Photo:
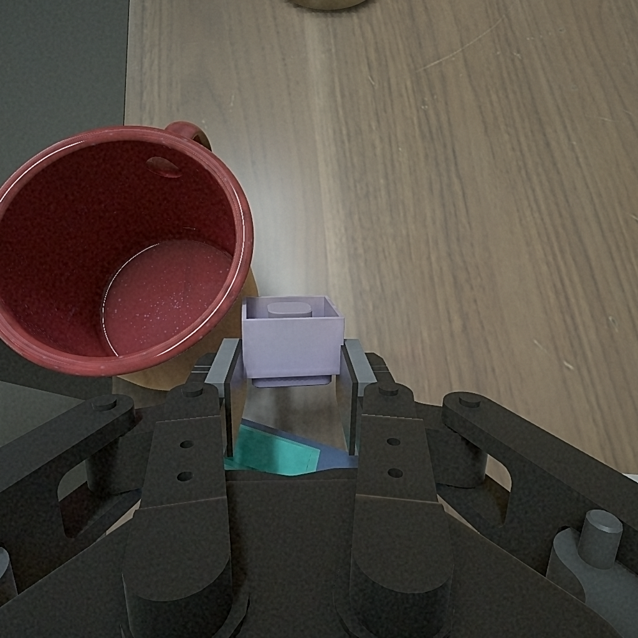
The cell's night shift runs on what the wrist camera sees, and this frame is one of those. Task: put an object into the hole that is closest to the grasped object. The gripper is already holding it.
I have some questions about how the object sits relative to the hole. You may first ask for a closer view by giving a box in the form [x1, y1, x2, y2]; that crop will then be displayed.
[150, 260, 420, 530]
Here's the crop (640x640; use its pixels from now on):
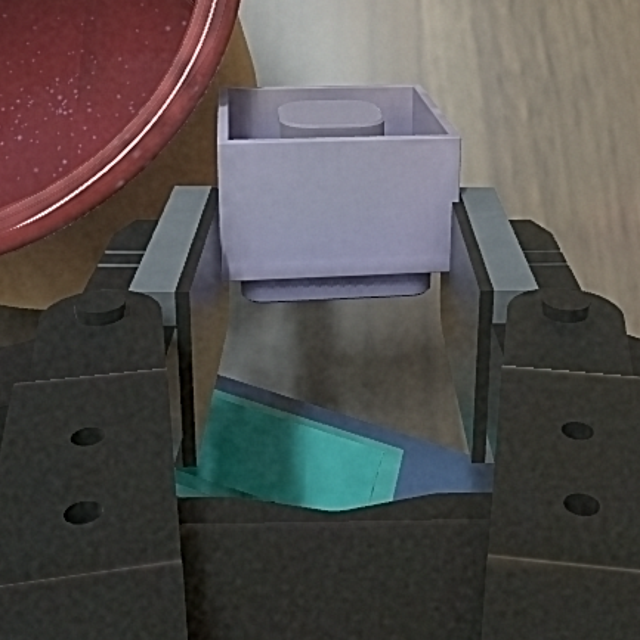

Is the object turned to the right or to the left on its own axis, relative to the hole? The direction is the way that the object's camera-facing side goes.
right

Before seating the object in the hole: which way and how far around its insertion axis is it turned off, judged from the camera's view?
counterclockwise 16°

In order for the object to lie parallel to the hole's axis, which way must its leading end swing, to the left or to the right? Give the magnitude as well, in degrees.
left, 15°

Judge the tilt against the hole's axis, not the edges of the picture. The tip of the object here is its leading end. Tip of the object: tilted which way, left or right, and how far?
15° to the right

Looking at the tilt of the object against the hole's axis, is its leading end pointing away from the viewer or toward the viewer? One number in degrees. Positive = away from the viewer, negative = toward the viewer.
9

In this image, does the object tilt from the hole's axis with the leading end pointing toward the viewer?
no

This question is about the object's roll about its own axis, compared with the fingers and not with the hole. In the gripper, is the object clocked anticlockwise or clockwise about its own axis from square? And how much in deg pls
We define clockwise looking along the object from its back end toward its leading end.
anticlockwise, 6°

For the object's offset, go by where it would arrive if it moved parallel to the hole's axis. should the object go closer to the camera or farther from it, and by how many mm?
closer to the camera, 2.2 mm

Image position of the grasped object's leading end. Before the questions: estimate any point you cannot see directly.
[330, 264]

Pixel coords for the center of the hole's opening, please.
[269, 459]

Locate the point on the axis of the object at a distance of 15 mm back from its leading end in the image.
[330, 168]

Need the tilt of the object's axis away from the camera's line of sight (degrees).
68°

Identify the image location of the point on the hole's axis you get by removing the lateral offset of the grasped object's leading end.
[326, 266]

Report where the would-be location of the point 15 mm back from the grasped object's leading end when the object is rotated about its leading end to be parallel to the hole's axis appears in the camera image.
[358, 169]

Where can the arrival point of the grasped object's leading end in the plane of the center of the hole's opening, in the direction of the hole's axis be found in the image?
[274, 454]
